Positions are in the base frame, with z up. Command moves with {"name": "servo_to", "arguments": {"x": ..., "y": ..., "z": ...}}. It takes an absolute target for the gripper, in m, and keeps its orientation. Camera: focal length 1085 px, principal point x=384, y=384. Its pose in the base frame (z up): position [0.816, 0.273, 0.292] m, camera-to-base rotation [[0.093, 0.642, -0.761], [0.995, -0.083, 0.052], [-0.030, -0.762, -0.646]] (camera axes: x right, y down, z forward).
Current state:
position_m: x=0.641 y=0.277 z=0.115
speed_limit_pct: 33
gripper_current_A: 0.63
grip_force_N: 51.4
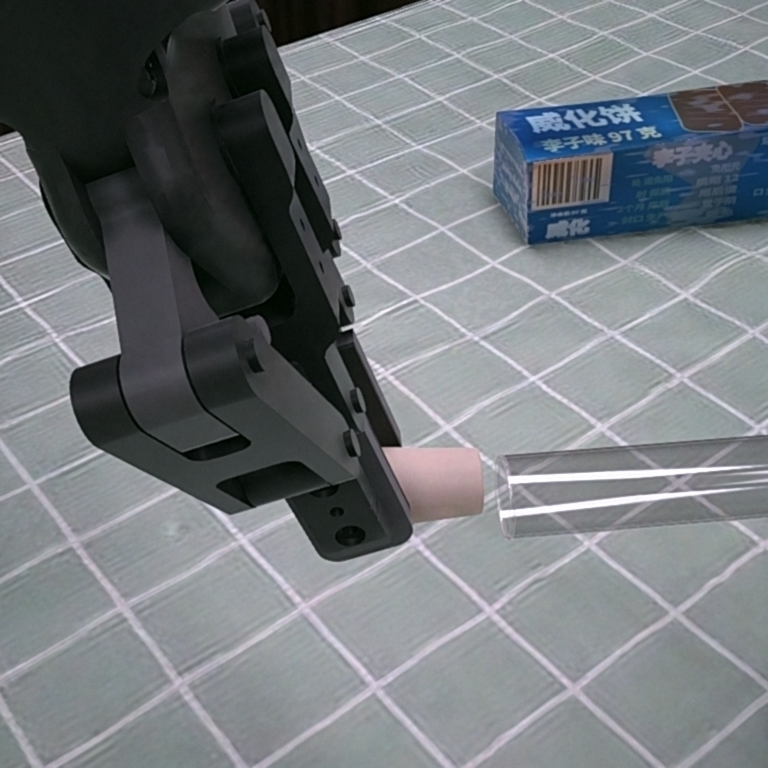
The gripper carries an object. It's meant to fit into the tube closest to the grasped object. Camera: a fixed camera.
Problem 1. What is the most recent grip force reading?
51.4 N
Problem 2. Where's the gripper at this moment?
x=0.641 y=0.277 z=0.115
